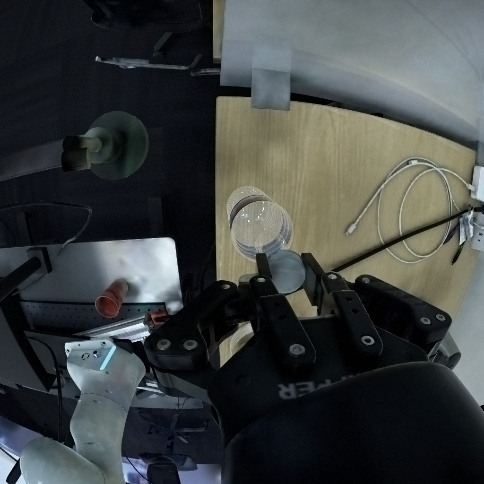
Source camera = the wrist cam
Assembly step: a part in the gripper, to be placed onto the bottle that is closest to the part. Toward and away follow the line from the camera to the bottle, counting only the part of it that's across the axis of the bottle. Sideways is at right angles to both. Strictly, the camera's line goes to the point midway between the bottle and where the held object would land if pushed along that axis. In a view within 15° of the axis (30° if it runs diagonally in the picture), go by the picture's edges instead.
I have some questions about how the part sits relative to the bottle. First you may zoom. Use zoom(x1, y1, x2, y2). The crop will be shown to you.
zoom(240, 220, 340, 320)
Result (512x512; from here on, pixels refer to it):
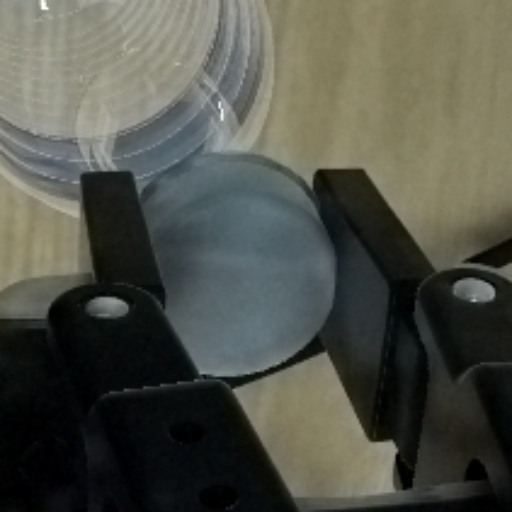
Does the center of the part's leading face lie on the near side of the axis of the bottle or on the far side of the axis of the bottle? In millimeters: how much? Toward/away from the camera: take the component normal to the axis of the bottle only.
far side, 0.3 mm
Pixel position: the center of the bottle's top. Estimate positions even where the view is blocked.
(167, 151)
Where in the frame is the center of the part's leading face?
(223, 249)
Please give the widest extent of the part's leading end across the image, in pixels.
214 px
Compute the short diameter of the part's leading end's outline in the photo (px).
187 px
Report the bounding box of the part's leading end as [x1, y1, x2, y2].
[117, 149, 326, 341]
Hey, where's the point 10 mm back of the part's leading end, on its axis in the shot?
(235, 282)
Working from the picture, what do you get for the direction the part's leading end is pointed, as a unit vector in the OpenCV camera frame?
[-0.01, -0.34, 0.94]
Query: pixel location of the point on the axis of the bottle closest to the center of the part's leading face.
(222, 247)
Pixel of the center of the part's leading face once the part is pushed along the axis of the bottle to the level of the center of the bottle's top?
(167, 153)
